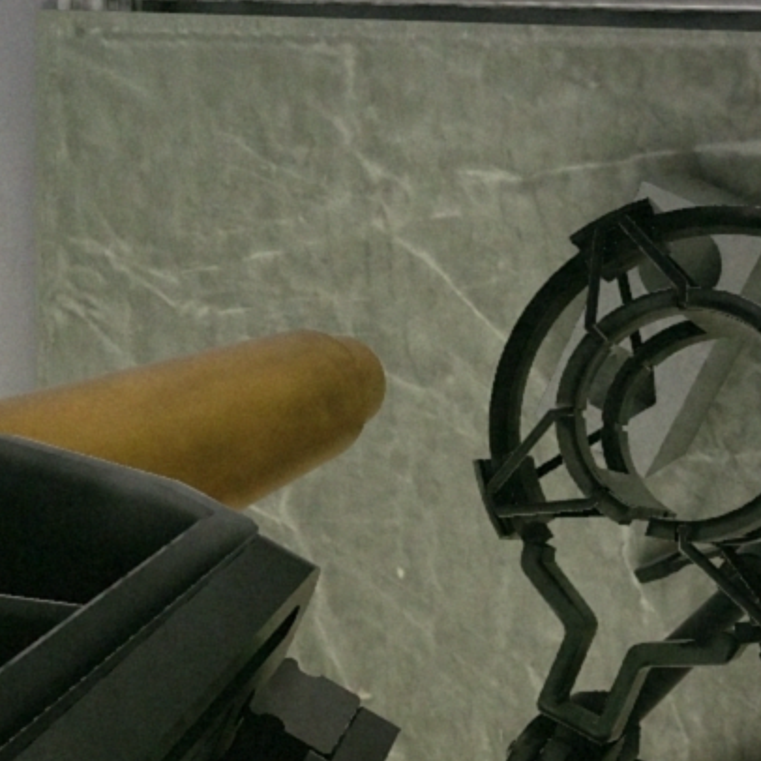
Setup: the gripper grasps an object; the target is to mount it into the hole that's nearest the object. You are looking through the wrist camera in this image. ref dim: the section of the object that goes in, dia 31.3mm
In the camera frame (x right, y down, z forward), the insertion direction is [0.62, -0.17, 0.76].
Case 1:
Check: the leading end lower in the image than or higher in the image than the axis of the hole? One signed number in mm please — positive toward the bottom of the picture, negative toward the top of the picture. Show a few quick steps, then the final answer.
Leading end at (341, 382), hole at (679, 265)
Gap along the axis ≈ 242.6 mm
Pushed straight in, it lands at (683, 277)
Its miss has a component of 12.8 px toward the bottom of the picture
Scale that way ≈ 2.58 px/mm
Offset = 12.8 / 2.58 = 5.0 mm
=> +5.0
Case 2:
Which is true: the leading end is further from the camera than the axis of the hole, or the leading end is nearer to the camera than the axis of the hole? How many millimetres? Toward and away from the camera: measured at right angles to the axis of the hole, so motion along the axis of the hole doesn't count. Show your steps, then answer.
Leading end at (341, 382), hole at (679, 265)
Gap along the axis ≈ 242.6 mm
Pushed straight in, it lands at (683, 277)
Its miss has a component of 0.3 px nearer to the camera
Scale that way ≈ 2.61 px/mm
Offset = 0.3 / 2.61 = 0.1 mm
=> Nearer, 0.1 mm
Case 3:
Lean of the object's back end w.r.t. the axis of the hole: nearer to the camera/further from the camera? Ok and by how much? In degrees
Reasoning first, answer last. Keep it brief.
If it were straight, the object would be seen about 35° from end-on
It's seen about 25° from end-on
Its back end leans 35 - 25 = 10° nearer to the camera, so its leading end points further from the camera
=> Nearer, 10°
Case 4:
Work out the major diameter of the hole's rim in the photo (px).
84 px
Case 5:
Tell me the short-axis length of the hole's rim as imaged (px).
83 px
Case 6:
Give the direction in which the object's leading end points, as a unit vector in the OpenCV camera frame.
[0.48, -0.15, 0.86]
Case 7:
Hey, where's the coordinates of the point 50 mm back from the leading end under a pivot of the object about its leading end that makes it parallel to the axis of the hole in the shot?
(212, 421)
